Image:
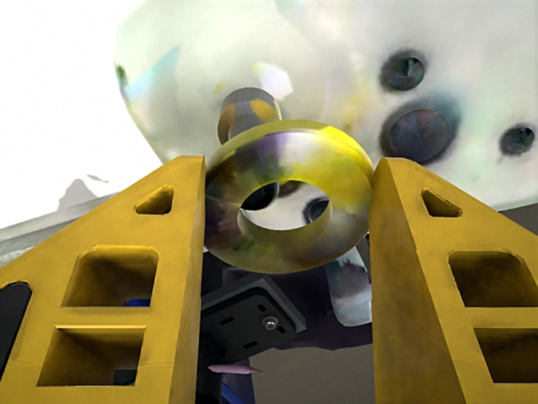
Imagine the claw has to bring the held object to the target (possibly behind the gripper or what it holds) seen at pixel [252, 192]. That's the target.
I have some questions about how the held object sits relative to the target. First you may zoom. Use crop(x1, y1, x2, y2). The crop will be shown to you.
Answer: crop(120, 40, 430, 350)
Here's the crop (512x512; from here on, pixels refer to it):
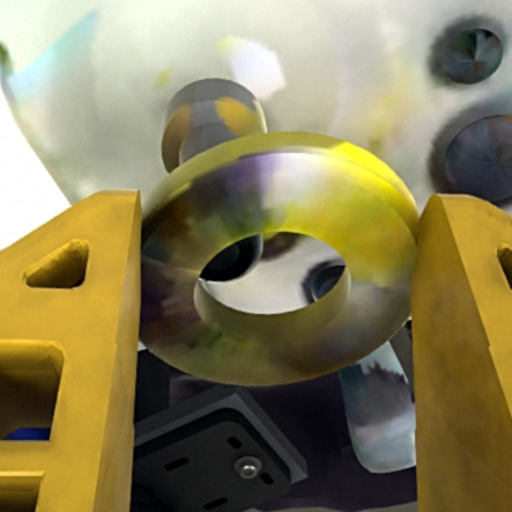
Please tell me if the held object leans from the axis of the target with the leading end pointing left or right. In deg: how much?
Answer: Right, 1°
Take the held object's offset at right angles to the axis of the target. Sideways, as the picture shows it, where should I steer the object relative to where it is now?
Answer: Further left
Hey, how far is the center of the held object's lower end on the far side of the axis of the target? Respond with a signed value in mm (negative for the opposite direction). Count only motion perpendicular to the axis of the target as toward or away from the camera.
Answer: -1.8
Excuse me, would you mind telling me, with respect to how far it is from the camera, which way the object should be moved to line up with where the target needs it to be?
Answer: Farther from the camera
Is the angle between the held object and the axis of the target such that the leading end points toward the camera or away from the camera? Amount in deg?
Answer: Toward, 5°
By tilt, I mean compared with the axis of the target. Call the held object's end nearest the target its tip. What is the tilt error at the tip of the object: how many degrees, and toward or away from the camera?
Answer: 5° toward the camera
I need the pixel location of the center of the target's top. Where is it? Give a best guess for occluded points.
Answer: (218, 252)
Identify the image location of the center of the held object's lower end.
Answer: (267, 258)
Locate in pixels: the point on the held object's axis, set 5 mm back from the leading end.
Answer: (269, 287)
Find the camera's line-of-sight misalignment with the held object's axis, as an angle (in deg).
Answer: 42°
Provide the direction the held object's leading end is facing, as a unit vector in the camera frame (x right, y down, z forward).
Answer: [-0.03, -0.68, 0.74]
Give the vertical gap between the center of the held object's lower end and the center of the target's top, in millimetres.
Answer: 4.1 mm
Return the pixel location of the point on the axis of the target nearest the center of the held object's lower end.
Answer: (219, 273)
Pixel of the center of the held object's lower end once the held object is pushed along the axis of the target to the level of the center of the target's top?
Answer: (266, 237)
